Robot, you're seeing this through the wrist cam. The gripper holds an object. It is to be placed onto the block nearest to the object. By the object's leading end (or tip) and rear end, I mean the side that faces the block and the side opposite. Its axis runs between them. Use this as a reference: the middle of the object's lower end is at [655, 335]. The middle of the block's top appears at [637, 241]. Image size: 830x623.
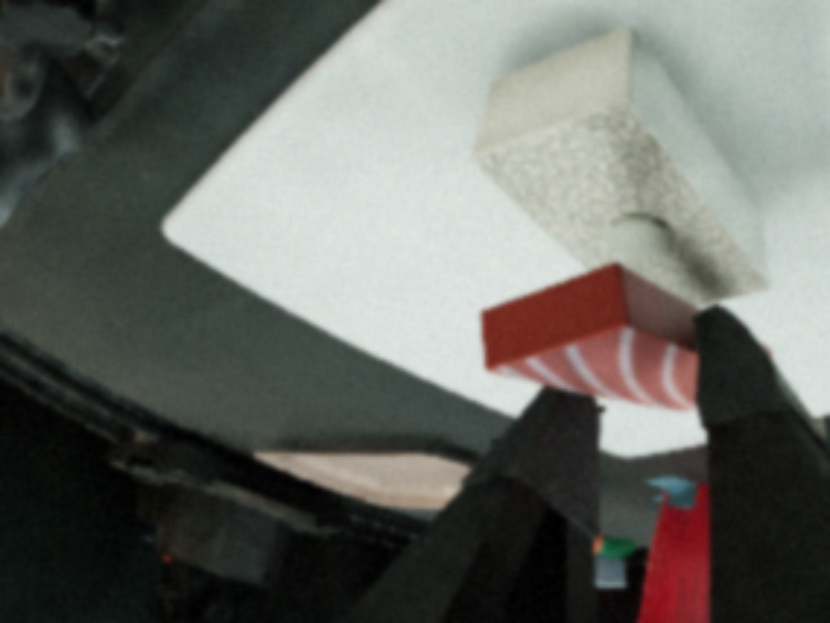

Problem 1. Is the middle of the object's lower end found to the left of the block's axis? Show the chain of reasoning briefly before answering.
Leading end at [655, 335], block at [637, 241]
Gap along the axis ≈ 21.5 mm
Pushed straight on, it lands at [655, 242]
Its miss has a component of 18.2 px to the right
Scale that way ≈ 4.82 px/mm
Offset = 18.2 / 4.82 = 3.8 mm
So: No
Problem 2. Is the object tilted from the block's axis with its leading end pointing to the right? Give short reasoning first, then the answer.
Leading end at [655, 335]
10 mm back along its center line: [665, 385]
If it were straight, that would be at [654, 384]
The difference has a component of 11.3 px to the right
At about 5.47 px/mm, that's 11.3 / 5.47 = 2.1 mm
Its rear end leans asin(2.1 / 10) = 12° that way, so its leading end points to the left
So: No
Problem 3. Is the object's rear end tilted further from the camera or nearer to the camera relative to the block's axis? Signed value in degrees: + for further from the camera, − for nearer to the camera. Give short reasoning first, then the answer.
If it were straight, the object would be seen about 65° from end-on
It's seen about 74° from end-on
Its rear end leans 74 - 65 = 9° further from the camera, so its leading end points nearer to the camera
So: 9
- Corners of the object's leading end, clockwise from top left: [474, 311], [616, 259], [770, 345], [676, 376]
